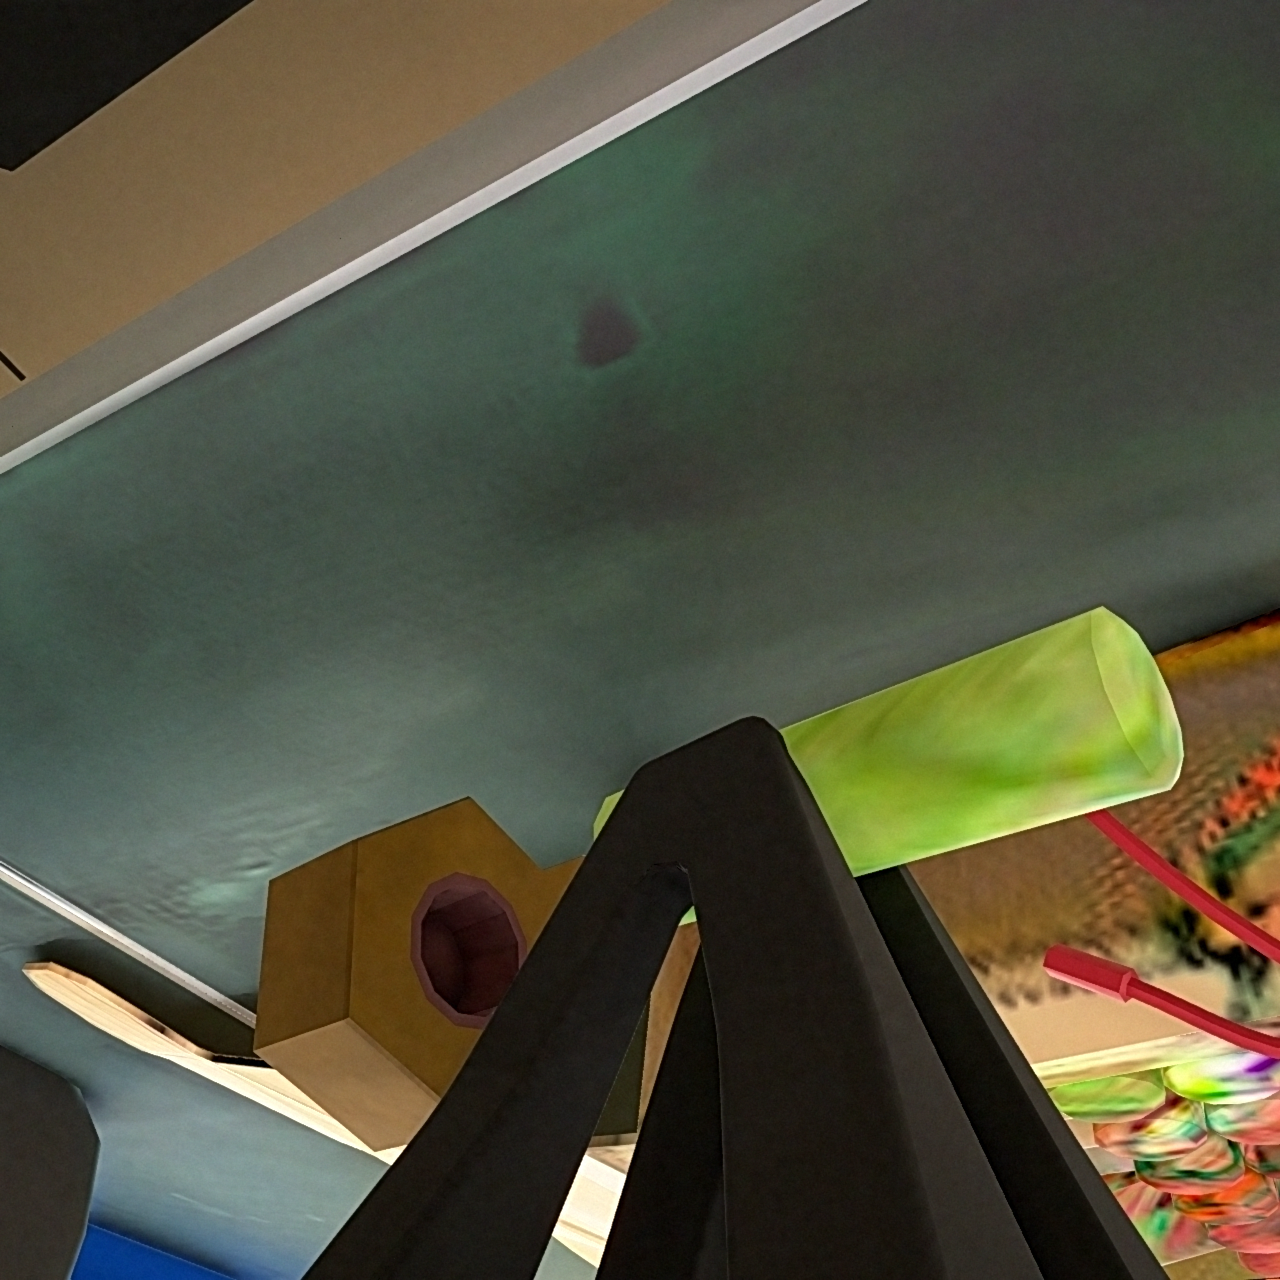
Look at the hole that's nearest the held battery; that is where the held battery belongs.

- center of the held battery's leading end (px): [635, 860]
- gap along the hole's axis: 32 mm
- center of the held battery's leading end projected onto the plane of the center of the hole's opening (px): [423, 941]
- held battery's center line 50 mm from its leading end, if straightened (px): [1144, 666]
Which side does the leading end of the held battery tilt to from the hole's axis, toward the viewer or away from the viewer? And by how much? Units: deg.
away, 2.0°
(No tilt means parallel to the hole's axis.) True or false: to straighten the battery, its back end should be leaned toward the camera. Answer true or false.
false
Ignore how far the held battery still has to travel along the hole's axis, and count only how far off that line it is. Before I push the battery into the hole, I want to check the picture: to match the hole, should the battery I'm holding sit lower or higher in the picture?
lower
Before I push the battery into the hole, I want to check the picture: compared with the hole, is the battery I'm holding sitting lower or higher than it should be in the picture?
higher
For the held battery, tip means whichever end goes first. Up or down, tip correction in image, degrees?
Down 2.0°
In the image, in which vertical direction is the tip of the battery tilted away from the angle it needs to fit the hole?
Up
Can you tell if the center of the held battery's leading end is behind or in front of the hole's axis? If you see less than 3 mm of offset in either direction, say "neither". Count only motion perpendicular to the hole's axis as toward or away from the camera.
in front
